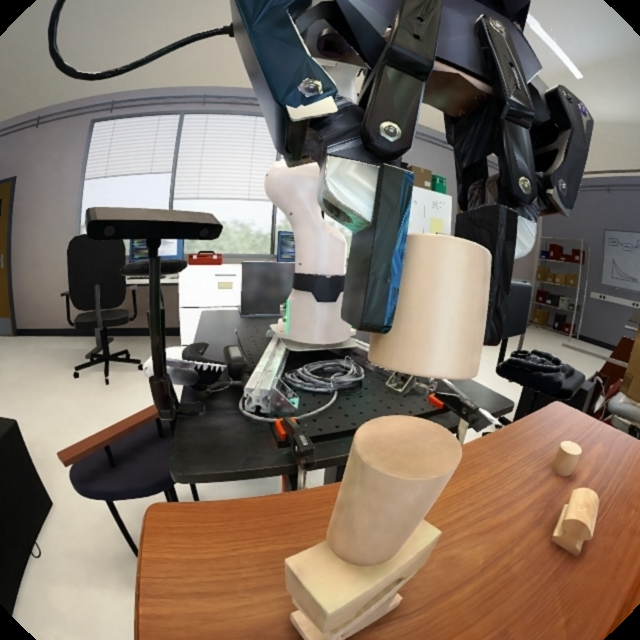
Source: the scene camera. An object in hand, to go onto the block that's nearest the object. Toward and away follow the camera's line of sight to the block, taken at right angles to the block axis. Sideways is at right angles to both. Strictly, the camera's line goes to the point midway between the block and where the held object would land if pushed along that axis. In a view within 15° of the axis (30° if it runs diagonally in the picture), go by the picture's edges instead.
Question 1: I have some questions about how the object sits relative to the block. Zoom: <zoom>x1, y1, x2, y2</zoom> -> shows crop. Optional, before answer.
<zoom>210, 230, 580, 600</zoom>
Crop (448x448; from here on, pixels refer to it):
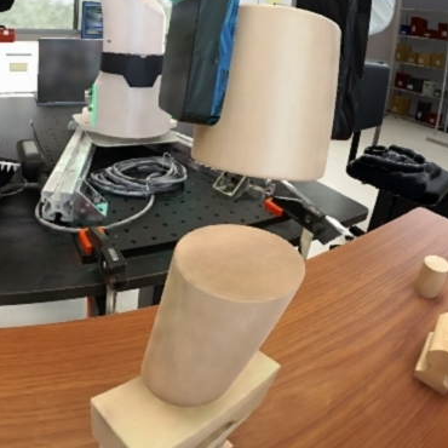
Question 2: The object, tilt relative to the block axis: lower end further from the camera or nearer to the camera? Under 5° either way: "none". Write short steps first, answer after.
If it were straight, the object would be seen about 71° from end-on
It's seen about 82° from end-on
Its tail end leans 82 - 71 = 11° further from the camera, so its lower end points nearer to the camera
Answer: nearer
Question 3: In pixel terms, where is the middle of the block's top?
(240, 256)
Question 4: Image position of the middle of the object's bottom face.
(257, 165)
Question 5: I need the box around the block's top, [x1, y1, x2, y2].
[173, 223, 306, 300]
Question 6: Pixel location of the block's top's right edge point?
(306, 266)
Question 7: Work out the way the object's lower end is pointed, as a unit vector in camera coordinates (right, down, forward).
[-0.12, 0.99, 0.04]
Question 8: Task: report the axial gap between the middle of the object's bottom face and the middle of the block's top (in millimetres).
22.3 mm
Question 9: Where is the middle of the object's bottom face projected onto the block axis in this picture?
(258, 167)
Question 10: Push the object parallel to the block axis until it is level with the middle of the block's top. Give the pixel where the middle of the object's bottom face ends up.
(240, 254)
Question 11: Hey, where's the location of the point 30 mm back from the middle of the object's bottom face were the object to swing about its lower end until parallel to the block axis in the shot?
(274, 19)
